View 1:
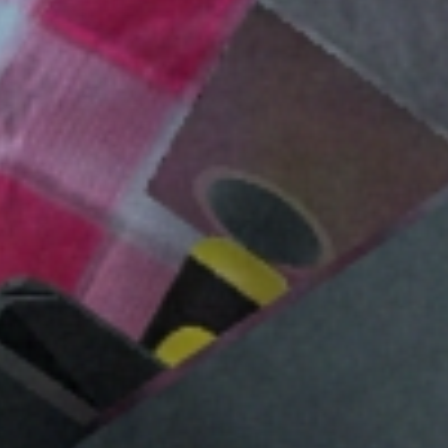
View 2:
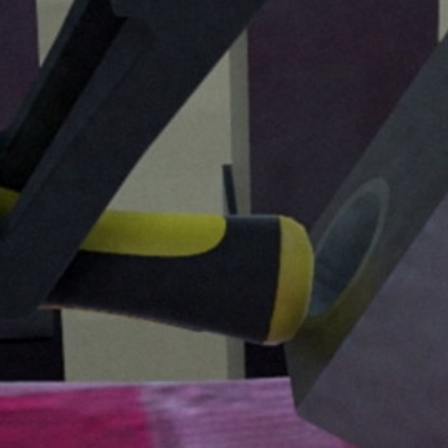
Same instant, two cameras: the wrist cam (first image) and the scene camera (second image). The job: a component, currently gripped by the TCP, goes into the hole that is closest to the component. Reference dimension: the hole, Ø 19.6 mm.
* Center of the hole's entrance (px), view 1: [263, 223]
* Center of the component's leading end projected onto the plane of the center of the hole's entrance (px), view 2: [322, 292]
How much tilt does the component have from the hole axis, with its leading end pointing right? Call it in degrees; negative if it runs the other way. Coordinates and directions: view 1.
2
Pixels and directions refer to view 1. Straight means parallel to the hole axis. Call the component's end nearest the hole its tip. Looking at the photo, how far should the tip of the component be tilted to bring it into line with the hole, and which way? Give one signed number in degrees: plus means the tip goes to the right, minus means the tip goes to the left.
-2°
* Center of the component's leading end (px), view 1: [257, 259]
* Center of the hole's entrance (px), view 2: [342, 253]
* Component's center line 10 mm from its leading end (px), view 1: [219, 312]
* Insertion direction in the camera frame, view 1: [0.55, -0.80, 0.23]
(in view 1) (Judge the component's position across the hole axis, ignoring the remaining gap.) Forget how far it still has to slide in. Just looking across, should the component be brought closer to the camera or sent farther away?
closer
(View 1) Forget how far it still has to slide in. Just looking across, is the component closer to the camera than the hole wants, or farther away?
farther away
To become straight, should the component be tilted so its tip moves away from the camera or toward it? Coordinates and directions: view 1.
It should be tilted so its tip moves away from the camera.
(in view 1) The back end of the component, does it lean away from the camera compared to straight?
Yes
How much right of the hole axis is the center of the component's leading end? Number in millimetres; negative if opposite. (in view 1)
2
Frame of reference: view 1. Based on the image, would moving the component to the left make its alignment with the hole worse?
No
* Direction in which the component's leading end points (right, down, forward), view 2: [0.98, 0.11, 0.15]
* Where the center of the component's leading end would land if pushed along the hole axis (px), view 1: [266, 246]
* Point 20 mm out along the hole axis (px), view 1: [192, 327]
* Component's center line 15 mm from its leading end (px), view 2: [201, 272]
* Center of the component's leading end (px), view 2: [306, 284]
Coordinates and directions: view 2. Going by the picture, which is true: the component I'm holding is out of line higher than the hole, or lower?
lower
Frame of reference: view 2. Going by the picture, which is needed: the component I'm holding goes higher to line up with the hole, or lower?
higher
